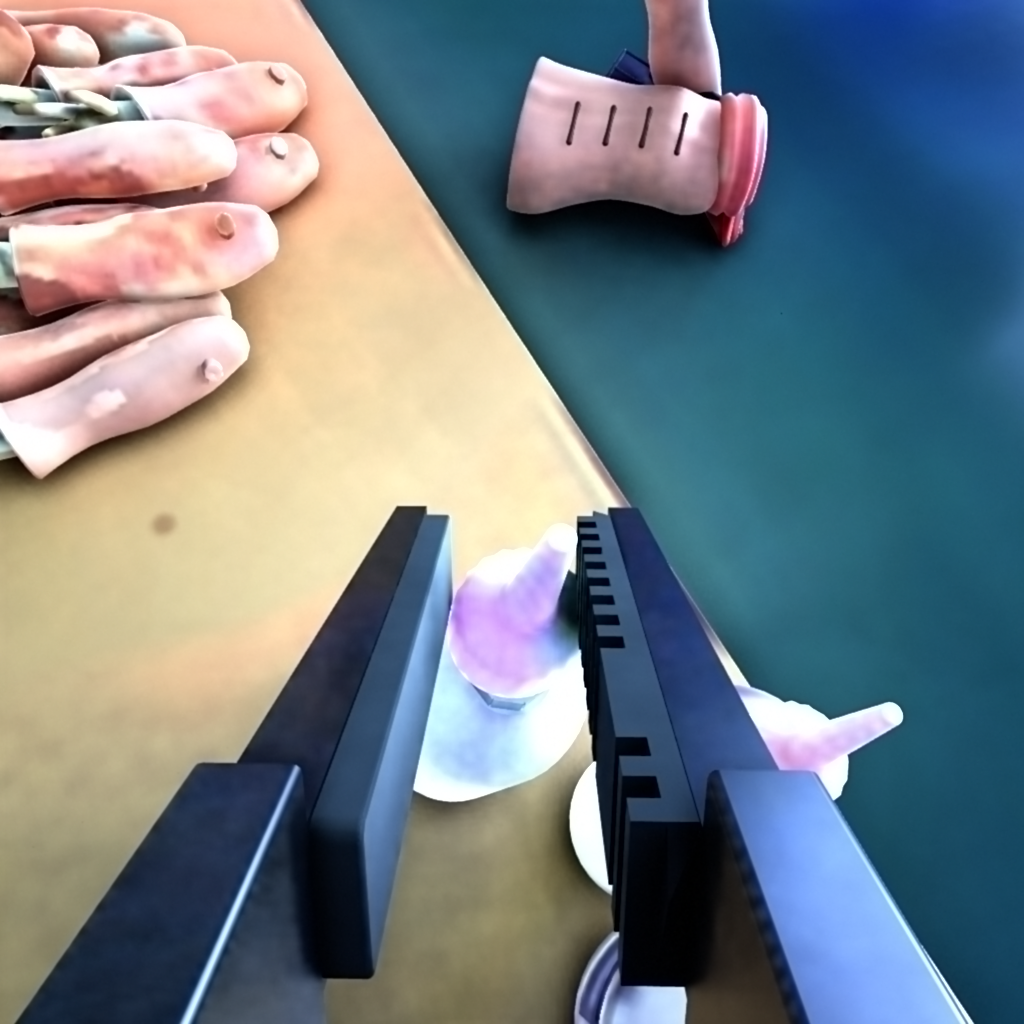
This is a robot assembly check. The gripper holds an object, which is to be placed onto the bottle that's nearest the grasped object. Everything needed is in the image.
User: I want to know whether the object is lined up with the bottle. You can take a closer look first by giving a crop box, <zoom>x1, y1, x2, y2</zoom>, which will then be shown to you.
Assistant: <zoom>340, 480, 630, 770</zoom>
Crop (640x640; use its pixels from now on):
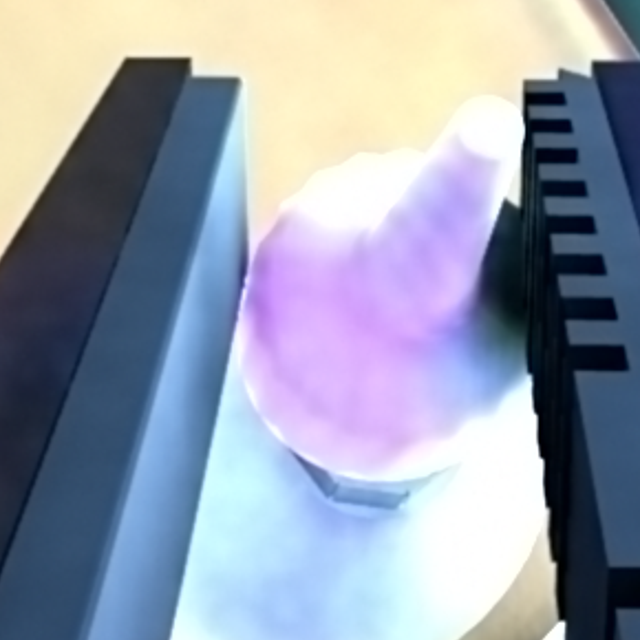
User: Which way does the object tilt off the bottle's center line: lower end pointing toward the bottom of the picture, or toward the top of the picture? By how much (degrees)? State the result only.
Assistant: 1° up
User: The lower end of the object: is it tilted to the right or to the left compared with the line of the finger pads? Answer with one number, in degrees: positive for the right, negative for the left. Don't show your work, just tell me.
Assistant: -8
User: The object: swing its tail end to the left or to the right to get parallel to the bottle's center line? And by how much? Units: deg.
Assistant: 1° left
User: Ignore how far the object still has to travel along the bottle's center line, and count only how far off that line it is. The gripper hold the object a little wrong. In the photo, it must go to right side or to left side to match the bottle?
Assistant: Right side
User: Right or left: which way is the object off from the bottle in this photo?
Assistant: It's off to the left.
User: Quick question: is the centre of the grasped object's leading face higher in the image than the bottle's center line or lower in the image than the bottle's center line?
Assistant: Lower
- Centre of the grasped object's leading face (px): (377, 339)
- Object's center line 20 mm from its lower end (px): (426, 235)
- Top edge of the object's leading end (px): (377, 202)
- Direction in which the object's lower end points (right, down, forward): [-0.12, 0.39, 0.91]
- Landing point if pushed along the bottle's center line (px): (343, 425)
